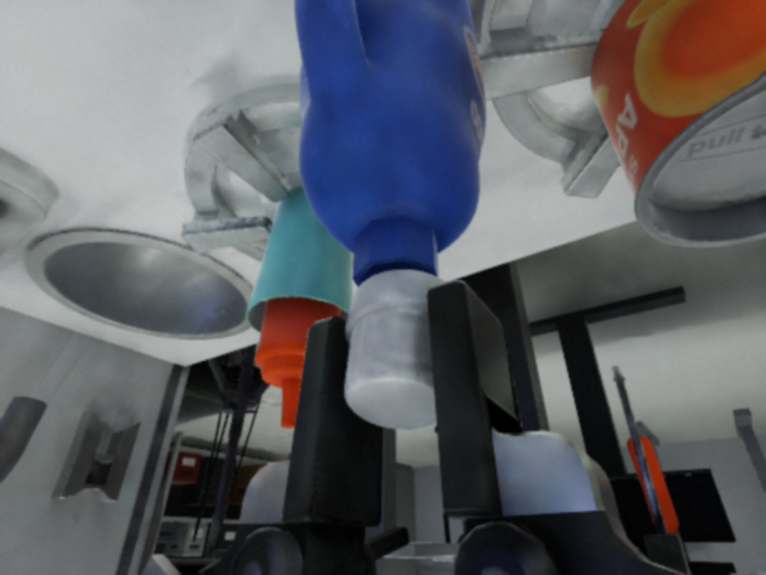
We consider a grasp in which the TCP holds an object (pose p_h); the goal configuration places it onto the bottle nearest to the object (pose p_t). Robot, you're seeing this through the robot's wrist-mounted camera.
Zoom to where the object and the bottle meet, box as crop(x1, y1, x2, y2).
crop(300, 220, 570, 490)
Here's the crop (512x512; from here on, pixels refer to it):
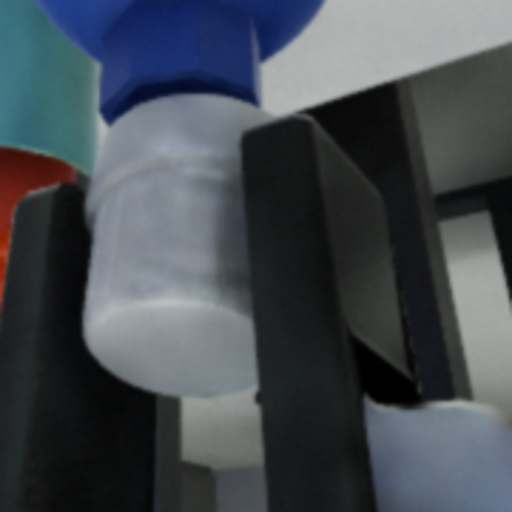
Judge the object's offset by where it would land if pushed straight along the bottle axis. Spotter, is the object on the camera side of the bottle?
No
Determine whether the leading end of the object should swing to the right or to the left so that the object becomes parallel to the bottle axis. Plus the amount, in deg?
Left, 7 degrees
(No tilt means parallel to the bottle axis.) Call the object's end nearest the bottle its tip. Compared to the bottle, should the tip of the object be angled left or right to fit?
Left.
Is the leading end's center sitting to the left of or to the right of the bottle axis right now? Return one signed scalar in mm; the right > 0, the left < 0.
+2
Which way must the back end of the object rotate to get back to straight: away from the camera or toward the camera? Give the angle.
Away from the camera, 16°
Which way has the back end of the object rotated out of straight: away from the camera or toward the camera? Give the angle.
Toward the camera, 16°
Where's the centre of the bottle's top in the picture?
(182, 118)
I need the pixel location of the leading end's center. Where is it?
(203, 171)
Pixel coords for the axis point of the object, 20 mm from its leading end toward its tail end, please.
(183, 319)
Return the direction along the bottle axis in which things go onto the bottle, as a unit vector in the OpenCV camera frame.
[0.01, -0.86, 0.52]
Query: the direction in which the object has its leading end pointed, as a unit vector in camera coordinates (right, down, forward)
[0.14, -0.68, 0.72]
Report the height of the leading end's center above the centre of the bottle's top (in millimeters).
6 mm
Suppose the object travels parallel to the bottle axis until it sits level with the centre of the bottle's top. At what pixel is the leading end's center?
(202, 125)
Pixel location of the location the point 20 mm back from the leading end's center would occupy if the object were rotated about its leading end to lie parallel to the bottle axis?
(207, 344)
